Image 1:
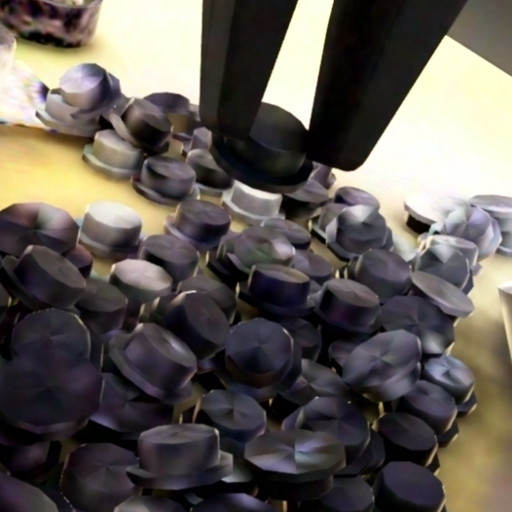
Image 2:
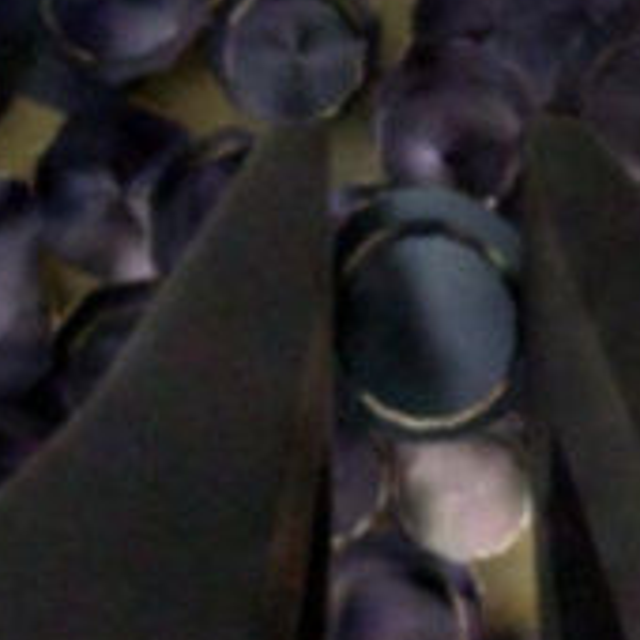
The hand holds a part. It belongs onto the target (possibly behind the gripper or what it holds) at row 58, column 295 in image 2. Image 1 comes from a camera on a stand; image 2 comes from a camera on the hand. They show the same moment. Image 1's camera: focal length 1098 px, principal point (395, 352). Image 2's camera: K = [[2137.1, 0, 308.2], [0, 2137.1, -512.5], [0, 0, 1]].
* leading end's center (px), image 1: (259, 157)
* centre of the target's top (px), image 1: (233, 408)
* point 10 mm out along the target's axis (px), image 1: (253, 348)
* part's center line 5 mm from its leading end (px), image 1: (273, 125)
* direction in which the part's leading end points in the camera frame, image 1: [-0.41, 0.66, 0.63]
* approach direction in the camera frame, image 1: [-0.33, 0.81, 0.48]
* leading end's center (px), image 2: (424, 309)
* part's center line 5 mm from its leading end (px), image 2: (428, 327)
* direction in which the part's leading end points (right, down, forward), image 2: [0.01, 0.19, 0.98]
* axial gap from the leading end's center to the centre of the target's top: 35.2 mm
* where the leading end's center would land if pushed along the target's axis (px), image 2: (380, 102)
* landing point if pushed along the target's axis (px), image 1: (189, 387)
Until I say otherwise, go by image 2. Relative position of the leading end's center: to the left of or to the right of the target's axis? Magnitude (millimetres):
5.4 mm right
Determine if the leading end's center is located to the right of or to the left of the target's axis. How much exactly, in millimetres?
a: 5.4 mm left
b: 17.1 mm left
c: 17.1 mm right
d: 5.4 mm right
d
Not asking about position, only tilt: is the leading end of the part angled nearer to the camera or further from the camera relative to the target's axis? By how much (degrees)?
13° further
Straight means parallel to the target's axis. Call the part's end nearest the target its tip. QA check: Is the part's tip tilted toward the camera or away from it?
The tip is tilted 13° away from the camera.
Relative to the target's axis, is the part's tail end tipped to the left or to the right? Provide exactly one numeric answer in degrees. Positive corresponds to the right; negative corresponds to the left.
-1
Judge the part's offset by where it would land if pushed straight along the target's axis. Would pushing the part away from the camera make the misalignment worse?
Yes
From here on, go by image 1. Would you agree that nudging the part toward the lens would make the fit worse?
No
